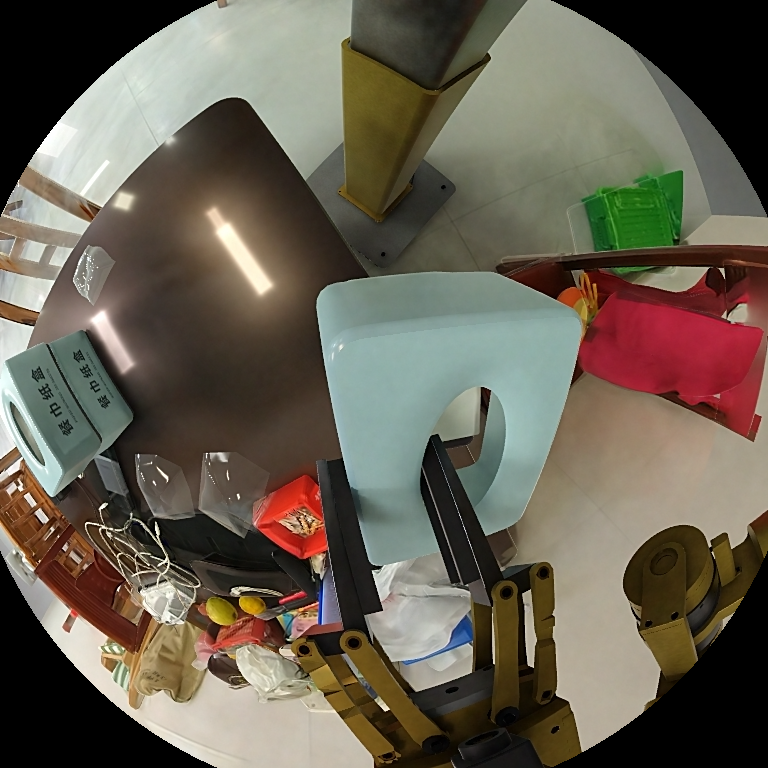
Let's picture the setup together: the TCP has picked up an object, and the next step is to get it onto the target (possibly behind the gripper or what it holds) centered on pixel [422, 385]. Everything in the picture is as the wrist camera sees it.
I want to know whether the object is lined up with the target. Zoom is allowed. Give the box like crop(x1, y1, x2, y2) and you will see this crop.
crop(220, 200, 600, 580)
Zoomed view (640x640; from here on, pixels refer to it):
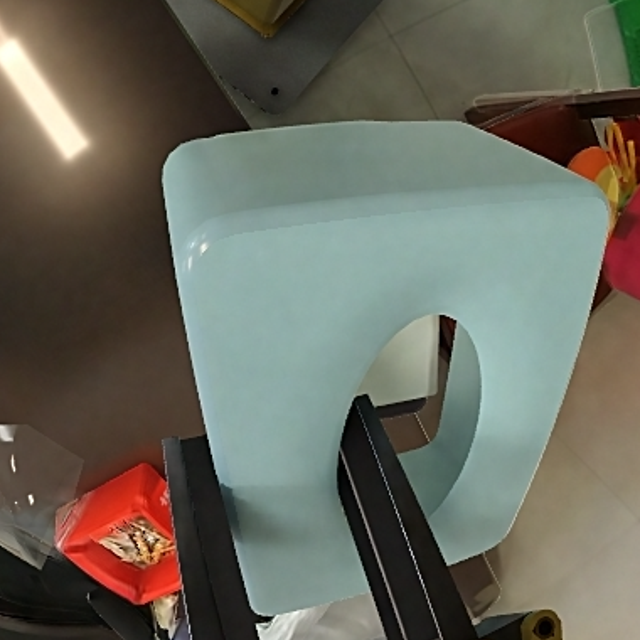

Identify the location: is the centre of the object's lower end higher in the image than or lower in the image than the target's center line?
Lower

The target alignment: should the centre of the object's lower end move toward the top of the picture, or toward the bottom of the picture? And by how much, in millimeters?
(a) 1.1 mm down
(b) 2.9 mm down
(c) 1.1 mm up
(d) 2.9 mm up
d

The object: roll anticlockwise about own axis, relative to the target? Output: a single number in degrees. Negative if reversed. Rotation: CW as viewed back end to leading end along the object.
-0.9

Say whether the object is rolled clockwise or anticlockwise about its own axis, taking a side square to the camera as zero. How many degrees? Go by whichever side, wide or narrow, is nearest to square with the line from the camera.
26.4° clockwise

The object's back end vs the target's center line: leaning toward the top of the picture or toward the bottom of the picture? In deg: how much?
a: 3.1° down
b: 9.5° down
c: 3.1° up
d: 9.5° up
b

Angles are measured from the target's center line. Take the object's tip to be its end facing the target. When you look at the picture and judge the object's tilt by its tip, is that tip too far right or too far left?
The tip is too far left.

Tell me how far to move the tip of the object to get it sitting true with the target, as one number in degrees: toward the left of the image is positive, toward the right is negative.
-6.3°
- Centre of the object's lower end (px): (338, 335)
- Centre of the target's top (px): (341, 311)
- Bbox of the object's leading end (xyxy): [157, 120, 479, 497]
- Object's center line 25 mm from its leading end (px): (361, 373)
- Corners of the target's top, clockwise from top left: (215, 206), (437, 182), (438, 395), (249, 429)
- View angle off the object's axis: 37.5°
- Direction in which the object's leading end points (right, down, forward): [-0.22, -0.47, 0.85]
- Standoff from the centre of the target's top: 19.4 mm
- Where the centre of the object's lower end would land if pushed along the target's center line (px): (327, 318)
